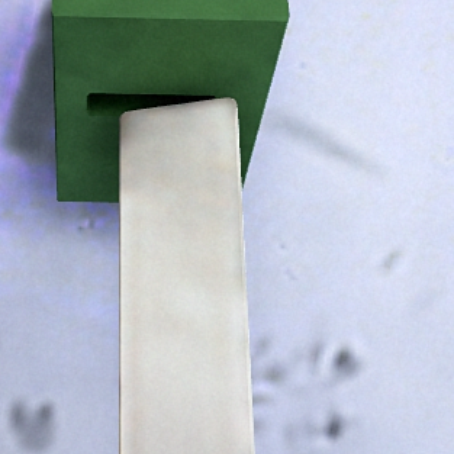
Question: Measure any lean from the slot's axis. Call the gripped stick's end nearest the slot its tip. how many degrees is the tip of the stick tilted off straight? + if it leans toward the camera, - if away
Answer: +6°

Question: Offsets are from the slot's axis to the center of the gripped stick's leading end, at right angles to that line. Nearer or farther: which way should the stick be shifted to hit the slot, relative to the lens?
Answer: Farther

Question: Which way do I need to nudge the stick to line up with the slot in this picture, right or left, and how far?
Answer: Left, 4.1 mm

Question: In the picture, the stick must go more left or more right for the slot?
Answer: More left

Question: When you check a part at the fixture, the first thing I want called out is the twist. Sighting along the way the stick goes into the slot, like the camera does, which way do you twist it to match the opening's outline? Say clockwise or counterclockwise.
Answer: clockwise

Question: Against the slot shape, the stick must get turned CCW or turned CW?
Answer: CW
